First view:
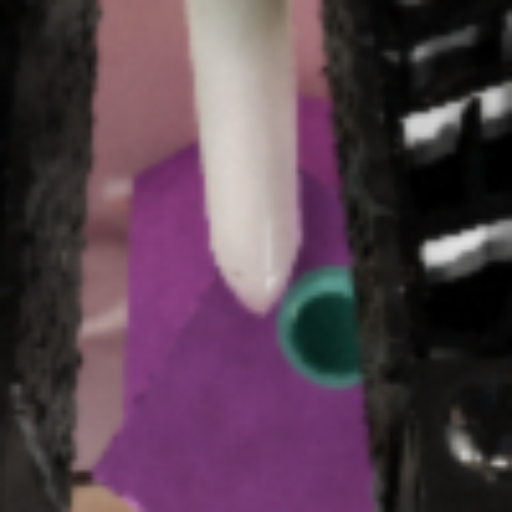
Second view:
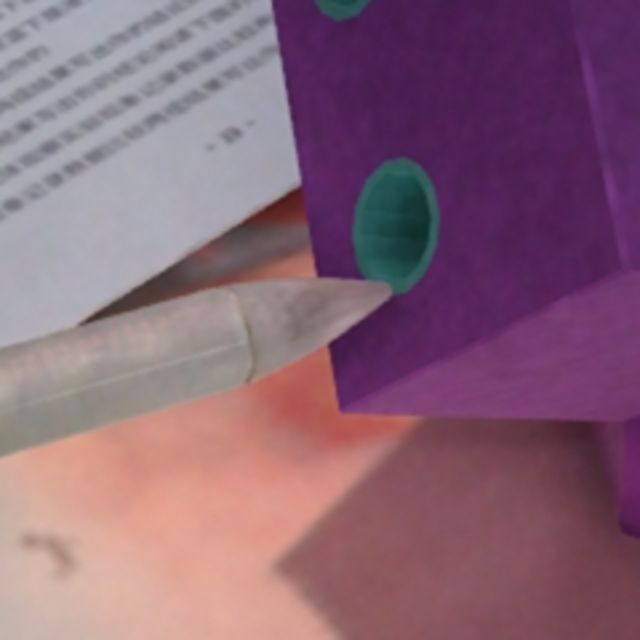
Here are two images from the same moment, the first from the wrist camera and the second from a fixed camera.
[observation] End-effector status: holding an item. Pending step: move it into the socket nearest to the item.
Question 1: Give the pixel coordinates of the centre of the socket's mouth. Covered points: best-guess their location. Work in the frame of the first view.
[335, 326]
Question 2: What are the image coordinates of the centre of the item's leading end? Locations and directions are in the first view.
[259, 309]
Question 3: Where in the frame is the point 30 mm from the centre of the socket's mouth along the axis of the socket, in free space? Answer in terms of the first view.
[340, 308]
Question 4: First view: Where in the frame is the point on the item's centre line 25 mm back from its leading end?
[251, 205]
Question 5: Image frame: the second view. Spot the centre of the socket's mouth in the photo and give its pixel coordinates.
[394, 226]
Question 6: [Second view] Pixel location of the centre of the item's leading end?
[388, 289]
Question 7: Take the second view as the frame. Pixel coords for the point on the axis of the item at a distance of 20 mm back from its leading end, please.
[209, 342]
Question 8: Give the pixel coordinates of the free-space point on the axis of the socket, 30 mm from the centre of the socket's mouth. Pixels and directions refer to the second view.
[152, 205]
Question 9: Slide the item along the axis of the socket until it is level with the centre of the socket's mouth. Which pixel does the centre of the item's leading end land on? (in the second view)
[429, 292]
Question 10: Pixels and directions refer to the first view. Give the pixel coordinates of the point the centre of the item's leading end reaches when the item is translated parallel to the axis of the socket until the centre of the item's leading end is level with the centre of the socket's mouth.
[260, 312]
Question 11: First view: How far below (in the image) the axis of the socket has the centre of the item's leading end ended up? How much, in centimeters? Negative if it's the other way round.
-0.2
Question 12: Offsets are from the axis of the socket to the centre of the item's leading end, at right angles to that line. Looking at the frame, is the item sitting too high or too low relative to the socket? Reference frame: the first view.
Too high
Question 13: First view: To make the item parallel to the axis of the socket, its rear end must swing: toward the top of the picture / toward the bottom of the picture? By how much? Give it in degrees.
22° down
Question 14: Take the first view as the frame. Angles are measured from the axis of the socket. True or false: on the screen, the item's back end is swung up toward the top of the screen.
True
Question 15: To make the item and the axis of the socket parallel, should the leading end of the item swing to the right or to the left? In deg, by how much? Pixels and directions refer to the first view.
0°
